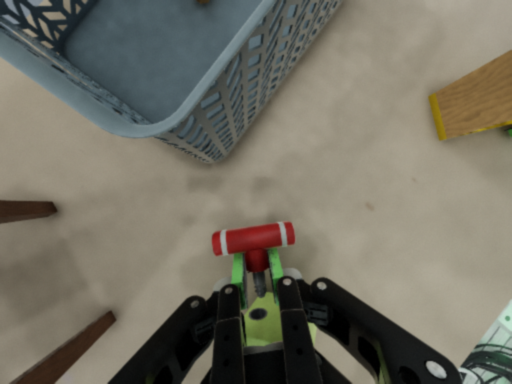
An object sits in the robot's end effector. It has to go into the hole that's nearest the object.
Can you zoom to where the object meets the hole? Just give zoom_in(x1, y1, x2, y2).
zoom_in(220, 260, 330, 370)
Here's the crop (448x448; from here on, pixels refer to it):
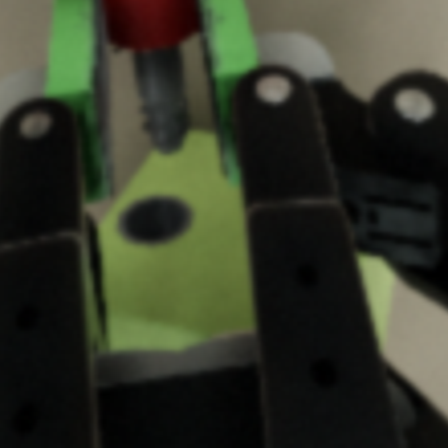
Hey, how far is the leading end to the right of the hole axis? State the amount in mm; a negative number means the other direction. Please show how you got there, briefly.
Leading end at (169, 148), hole at (155, 219)
Gap along the axis ≈ 21.7 mm
Pushed straight in, it lands at (182, 259)
Its miss has a component of 22.9 px to the right
Scale that way ≈ 4.89 px/mm
Offset = 22.9 / 4.89 = 4.7 mm
=> 4.7
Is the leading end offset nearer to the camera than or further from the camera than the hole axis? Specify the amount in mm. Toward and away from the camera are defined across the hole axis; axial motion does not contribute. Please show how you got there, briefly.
Leading end at (169, 148), hole at (155, 219)
Gap along the axis ≈ 21.7 mm
Pushed straight in, it lands at (182, 259)
Its miss has a component of 43.6 px nearer to the camera
Scale that way ≈ 3.27 px/mm
Offset = 43.6 / 3.27 = 13.3 mm
=> 13.3 mm nearer
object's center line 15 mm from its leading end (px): (159, 71)
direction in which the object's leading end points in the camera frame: [0.13, 0.99, -0.02]
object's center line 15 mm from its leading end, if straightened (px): (160, 71)
